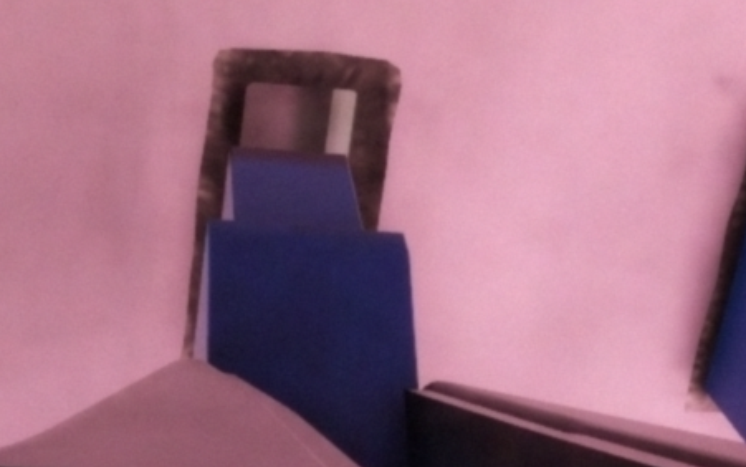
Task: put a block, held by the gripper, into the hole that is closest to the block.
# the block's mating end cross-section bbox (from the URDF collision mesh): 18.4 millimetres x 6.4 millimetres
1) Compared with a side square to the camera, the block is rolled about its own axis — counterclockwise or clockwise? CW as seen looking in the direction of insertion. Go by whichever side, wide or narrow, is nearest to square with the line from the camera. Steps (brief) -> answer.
Across its leading end, its midline runs from (213, 287) to (324, 295)
Square to the camera, that would run from (213, 296) to (324, 286)
So it's rolled about 11° clockwise
So: Clockwise
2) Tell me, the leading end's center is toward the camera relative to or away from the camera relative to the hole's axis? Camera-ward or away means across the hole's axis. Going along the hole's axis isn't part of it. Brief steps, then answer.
Leading end at (269, 291), hole at (285, 225)
Gap along the axis ≈ 11.7 mm
Pushed straight in, it lands at (254, 215)
Its miss has a component of 16.3 px toward the camera
Scale that way ≈ 13.98 px/mm
Offset = 16.3 / 13.98 = 1.2 mm
So: Toward
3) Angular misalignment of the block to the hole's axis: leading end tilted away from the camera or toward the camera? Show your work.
If it were straight, the block would be seen about 26° from end-on
It's seen about 34° from end-on
Its rear end leans 34 - 26 = 8° away from the camera, so its leading end points toward the camera
So: Toward
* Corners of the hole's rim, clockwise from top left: (245, 80), (360, 89), (321, 359), (215, 352)
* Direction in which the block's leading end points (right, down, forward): [-0.01, -0.49, 0.87]
